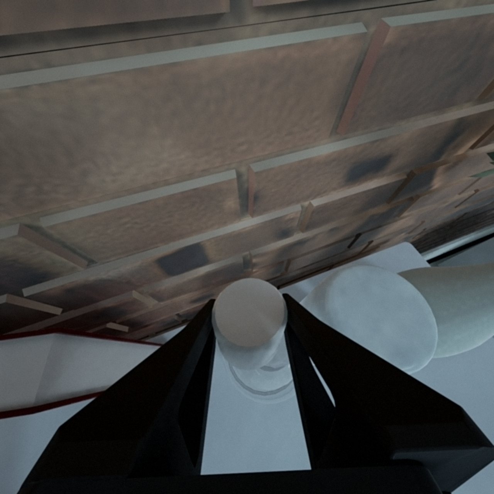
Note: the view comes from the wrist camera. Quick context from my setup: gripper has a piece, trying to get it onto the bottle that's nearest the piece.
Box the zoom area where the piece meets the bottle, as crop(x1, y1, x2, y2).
crop(200, 240, 400, 440)
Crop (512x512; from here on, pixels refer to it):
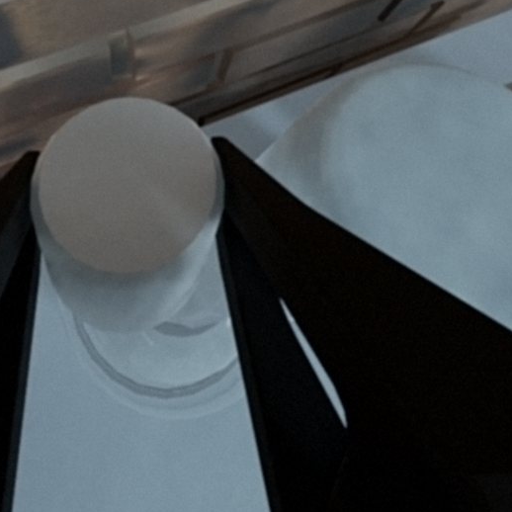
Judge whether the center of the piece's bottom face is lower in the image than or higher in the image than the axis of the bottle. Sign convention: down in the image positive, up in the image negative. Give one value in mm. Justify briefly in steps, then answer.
Leading end at (126, 236), bottle at (190, 251)
Gap along the axis ≈ 14.7 mm
Pushed straight on, it lands at (126, 243)
Its miss has a component of 8.5 px up in the image
Scale that way ≈ 4.42 px/mm
Offset = 8.5 / 4.42 = 1.9 mm
Answer: -1.9
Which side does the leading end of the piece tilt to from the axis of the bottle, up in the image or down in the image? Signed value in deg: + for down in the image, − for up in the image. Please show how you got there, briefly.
Leading end at (126, 236)
20 mm back along its center line: (127, 198)
If it were straight, that would be at (127, 225)
The difference has a component of 27.6 px up in the image
At about 5.52 px/mm, that's 27.6 / 5.52 = 5.0 mm
Its back end leans asin(5.0 / 20) = 14° that way, so its leading end points down in the image
Answer: 14
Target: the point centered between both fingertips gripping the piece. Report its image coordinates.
(125, 166)
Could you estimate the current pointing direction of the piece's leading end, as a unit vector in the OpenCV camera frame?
[0.00, 0.68, 0.73]
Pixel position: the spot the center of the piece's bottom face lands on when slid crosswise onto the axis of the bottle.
(198, 246)
